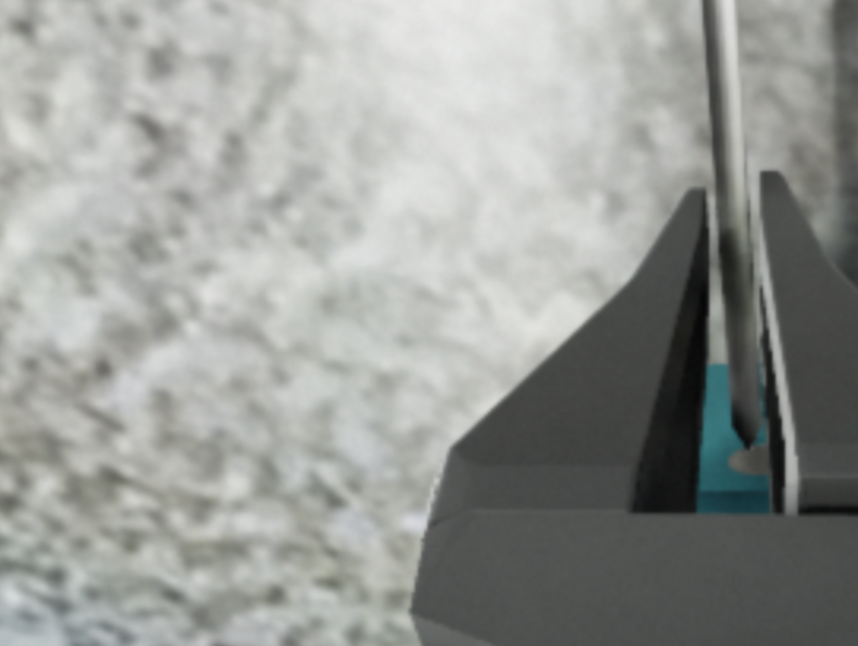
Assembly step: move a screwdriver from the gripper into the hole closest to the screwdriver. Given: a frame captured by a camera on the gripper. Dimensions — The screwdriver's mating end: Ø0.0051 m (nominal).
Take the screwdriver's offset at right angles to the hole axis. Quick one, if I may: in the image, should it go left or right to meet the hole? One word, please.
right
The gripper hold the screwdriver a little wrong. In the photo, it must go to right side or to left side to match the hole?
Right side
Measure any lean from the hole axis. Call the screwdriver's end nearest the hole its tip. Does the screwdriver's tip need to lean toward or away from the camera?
It needs to lean toward the camera.
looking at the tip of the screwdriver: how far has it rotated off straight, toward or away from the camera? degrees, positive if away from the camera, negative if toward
+15°
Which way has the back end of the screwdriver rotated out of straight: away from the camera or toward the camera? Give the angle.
Toward the camera, 15°
